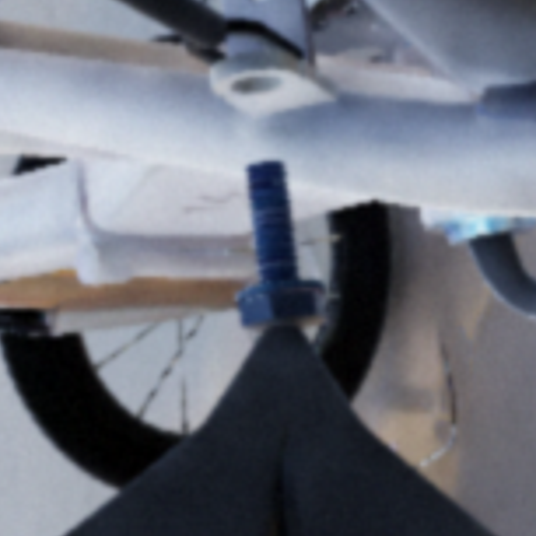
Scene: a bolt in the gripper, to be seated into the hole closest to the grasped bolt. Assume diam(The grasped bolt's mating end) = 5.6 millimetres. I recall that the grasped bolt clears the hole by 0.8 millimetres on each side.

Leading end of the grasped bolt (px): (265, 168)
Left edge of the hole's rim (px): (230, 87)
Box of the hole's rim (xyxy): [230, 75, 282, 93]
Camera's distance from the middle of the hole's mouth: 12.8 cm
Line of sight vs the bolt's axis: 71 degrees
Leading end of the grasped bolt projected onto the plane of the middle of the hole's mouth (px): (257, 92)
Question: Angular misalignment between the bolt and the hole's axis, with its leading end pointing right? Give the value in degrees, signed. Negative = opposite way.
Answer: -1
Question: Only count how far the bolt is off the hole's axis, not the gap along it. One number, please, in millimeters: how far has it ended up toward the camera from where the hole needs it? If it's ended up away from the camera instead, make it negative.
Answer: -3.2 mm
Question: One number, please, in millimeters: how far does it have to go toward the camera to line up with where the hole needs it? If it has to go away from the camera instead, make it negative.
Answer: +3.2 mm
